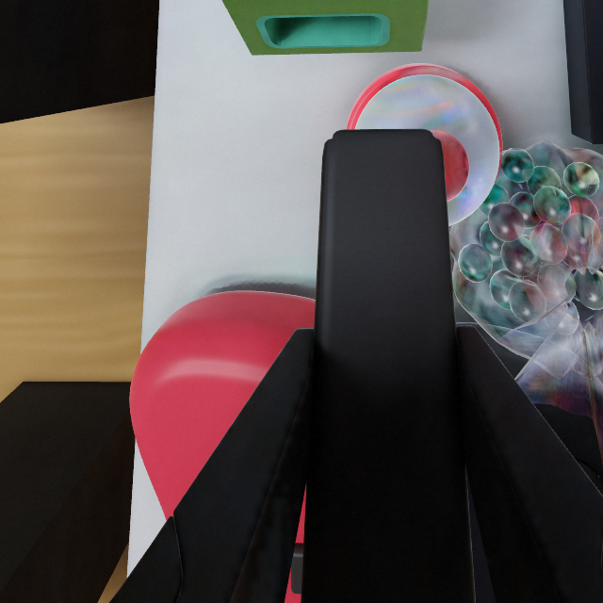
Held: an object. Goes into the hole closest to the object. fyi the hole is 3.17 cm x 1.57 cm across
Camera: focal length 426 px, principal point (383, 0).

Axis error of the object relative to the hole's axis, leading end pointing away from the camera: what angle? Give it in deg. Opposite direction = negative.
-9
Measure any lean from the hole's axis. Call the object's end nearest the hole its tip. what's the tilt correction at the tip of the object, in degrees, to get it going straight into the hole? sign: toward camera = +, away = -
-9°
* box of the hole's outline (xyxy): [261, 15, 382, 46]
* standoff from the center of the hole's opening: 27.6 mm
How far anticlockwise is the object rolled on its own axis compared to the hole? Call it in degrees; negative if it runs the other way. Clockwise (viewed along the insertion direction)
-1
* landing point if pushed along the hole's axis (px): (380, 32)
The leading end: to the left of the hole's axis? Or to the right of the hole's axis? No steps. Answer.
right
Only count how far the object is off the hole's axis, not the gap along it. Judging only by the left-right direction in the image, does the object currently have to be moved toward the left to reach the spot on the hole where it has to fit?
Yes
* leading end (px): (382, 131)
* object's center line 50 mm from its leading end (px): (385, 402)
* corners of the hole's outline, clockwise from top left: (261, 18), (382, 15), (382, 44), (273, 46)
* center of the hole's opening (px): (325, 32)
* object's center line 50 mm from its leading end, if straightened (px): (389, 414)
